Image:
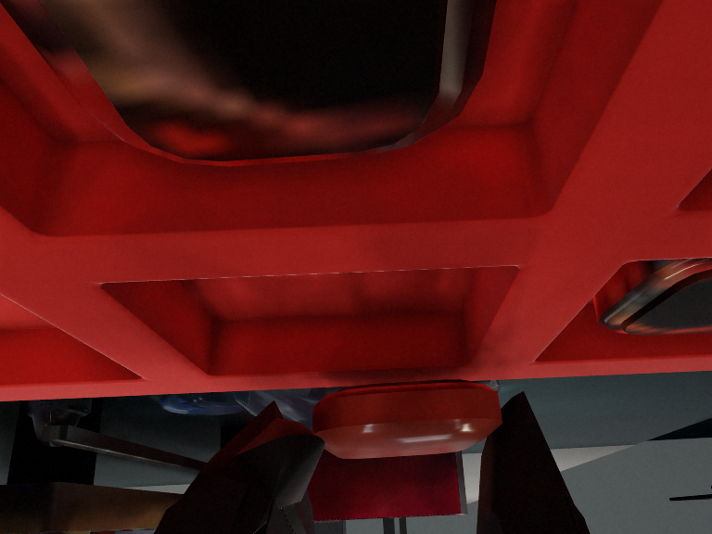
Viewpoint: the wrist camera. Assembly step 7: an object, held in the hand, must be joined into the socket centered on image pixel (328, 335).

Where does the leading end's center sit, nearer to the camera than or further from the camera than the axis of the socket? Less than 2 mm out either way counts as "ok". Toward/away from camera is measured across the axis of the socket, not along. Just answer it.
Further
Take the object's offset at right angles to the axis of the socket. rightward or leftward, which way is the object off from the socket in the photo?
rightward
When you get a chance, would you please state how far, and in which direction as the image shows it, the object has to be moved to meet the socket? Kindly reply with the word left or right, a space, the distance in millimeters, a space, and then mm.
left 12 mm
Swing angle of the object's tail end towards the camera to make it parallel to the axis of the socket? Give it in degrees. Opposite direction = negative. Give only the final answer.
1
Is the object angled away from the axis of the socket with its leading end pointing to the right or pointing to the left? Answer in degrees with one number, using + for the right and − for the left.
-1
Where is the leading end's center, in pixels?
(400, 397)
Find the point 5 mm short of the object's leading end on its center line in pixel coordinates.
(403, 424)
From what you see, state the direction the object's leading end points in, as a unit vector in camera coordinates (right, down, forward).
[-0.06, -0.93, 0.36]
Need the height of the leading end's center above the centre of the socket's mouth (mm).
6 mm
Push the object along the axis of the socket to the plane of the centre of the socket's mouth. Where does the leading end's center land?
(398, 366)
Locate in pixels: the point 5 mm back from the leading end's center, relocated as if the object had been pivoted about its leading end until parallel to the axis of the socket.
(402, 424)
